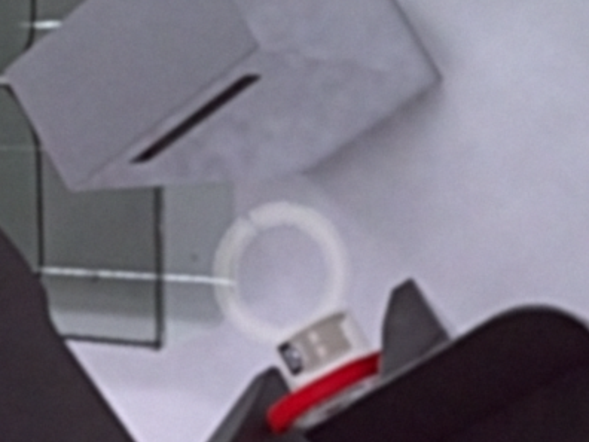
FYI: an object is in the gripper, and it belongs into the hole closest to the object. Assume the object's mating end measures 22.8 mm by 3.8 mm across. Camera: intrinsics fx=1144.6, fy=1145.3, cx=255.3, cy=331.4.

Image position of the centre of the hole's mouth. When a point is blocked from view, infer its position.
(193, 120)
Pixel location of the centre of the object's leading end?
(247, 214)
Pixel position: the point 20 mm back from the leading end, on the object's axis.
(306, 320)
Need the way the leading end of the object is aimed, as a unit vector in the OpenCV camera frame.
[-0.47, -0.86, 0.20]
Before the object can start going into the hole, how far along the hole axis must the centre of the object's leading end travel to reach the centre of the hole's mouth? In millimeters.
18.0 mm
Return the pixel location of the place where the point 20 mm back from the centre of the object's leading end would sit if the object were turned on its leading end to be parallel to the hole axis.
(308, 321)
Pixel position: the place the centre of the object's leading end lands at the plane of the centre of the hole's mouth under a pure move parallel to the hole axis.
(193, 120)
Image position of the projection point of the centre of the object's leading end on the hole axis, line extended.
(247, 214)
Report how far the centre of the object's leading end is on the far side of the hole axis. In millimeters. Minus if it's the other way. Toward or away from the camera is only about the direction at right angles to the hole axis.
0.0
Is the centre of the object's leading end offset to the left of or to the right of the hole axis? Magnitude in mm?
0.0 mm
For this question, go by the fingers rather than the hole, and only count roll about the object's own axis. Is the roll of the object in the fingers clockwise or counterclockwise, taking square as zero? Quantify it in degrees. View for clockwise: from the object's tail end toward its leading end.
5° clockwise
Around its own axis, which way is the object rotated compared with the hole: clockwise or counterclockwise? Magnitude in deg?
6° clockwise
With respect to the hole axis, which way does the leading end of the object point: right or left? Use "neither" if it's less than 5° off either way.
neither
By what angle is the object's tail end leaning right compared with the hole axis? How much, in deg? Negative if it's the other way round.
-1
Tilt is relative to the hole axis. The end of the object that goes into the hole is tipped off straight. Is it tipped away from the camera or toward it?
away
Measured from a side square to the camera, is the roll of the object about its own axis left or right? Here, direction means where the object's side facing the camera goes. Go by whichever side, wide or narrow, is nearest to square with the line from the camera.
Left
